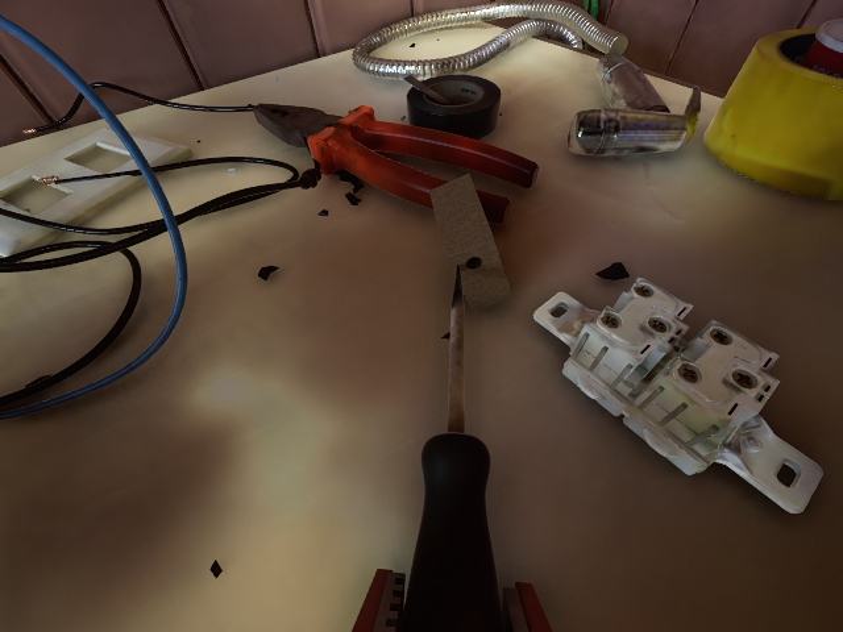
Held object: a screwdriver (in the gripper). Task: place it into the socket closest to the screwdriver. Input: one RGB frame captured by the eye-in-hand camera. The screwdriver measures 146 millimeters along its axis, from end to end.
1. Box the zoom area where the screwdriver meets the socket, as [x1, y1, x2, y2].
[400, 220, 540, 360]
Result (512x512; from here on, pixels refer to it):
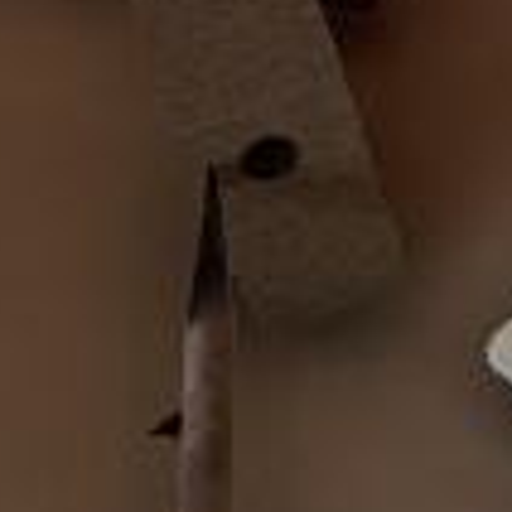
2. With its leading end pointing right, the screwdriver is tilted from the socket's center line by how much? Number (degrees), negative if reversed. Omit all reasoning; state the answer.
11.6
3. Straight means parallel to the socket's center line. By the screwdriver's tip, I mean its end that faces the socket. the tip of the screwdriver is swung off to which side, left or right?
right
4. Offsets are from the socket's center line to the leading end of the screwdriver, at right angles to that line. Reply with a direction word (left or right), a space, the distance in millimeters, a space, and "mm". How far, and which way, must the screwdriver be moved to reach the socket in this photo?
right 5.9 mm
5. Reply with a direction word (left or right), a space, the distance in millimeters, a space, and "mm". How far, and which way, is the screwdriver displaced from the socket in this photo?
left 5.9 mm
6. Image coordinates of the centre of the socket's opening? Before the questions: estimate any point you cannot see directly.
[269, 158]
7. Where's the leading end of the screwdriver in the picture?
[213, 174]
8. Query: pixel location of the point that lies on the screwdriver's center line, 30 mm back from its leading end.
[209, 425]
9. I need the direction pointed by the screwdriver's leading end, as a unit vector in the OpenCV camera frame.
[0.07, -0.81, 0.58]
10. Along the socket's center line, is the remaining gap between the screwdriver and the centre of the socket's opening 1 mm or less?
Yes
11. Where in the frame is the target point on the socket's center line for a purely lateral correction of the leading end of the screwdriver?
[271, 163]
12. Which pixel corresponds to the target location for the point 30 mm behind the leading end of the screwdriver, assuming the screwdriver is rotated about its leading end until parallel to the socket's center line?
[277, 416]
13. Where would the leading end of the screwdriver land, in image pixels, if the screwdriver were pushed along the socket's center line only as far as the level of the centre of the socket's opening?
[211, 169]
